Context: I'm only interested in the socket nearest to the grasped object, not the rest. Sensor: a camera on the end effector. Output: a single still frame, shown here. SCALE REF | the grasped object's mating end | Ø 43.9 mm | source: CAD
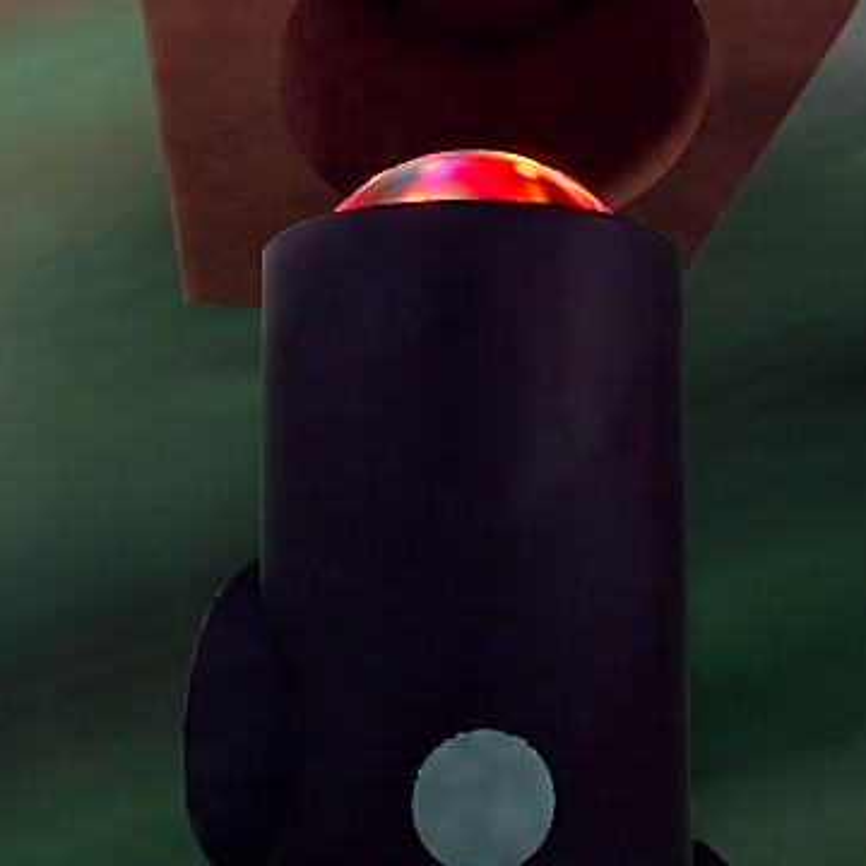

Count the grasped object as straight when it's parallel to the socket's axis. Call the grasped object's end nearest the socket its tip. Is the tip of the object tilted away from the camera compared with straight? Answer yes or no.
no
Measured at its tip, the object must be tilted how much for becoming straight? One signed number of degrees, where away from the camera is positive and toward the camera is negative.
+23°
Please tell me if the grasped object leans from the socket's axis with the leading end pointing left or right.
right
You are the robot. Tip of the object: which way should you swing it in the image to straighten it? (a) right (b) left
b
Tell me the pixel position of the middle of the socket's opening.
(496, 106)
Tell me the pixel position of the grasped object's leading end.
(473, 163)
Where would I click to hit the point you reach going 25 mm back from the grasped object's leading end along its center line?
(475, 393)
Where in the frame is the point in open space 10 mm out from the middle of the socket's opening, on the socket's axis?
(499, 174)
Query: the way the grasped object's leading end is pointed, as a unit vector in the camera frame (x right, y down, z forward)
[-0.01, -1.00, 0.05]
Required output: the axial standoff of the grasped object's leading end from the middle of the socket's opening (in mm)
8.8
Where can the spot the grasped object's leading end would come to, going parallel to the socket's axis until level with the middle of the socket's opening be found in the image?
(471, 103)
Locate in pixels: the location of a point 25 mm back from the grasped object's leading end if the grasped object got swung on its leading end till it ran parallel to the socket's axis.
(481, 362)
